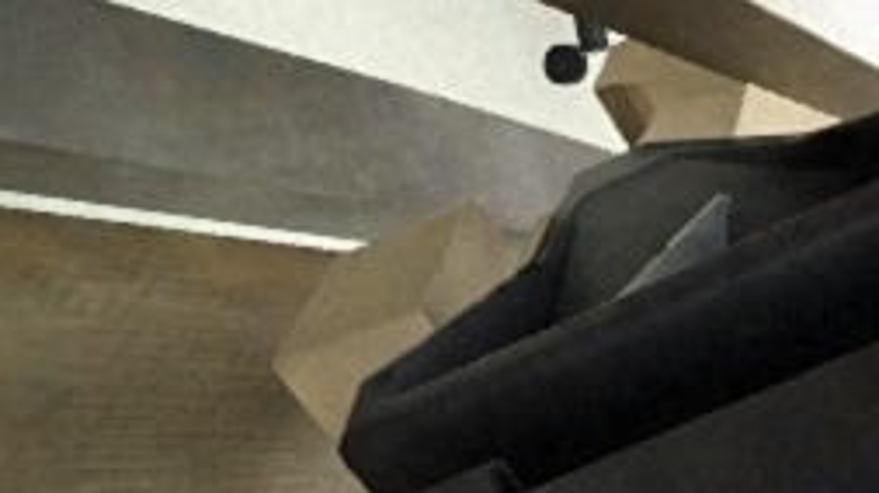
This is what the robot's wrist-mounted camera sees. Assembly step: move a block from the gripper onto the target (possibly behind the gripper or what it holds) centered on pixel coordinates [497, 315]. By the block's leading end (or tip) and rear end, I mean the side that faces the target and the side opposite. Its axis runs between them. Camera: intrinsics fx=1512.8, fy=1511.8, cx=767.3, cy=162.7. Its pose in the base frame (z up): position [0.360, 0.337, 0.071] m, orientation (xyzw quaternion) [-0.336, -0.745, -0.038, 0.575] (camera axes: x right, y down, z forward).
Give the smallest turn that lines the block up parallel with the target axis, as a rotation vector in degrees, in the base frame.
[0, 0, 0]
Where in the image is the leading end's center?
[616, 230]
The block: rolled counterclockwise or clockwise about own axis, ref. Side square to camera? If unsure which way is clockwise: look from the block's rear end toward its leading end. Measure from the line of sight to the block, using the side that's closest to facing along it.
Counterclockwise
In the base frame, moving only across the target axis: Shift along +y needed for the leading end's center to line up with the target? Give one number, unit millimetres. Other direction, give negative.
13.5
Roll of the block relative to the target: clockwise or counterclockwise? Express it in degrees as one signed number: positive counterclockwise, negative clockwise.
0
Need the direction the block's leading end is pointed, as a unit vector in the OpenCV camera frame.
[-0.88, 0.32, 0.34]
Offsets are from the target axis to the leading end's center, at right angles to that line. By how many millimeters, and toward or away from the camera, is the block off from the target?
17.0 mm toward the camera.
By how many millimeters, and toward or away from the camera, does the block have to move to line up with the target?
17.0 mm away from the camera.
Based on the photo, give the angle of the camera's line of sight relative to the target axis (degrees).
59
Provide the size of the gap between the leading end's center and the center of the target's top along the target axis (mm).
33.3
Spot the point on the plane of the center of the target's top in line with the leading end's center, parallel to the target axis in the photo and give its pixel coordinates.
[428, 300]
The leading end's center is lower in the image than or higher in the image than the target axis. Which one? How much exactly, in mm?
5.9 mm higher
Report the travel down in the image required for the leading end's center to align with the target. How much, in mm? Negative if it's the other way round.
5.9
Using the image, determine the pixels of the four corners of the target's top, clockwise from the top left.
[475, 193], [564, 319], [520, 443], [418, 311]
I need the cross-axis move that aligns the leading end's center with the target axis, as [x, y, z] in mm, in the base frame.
[-12.0, 13.5, 0.0]
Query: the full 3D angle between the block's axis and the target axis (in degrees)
1
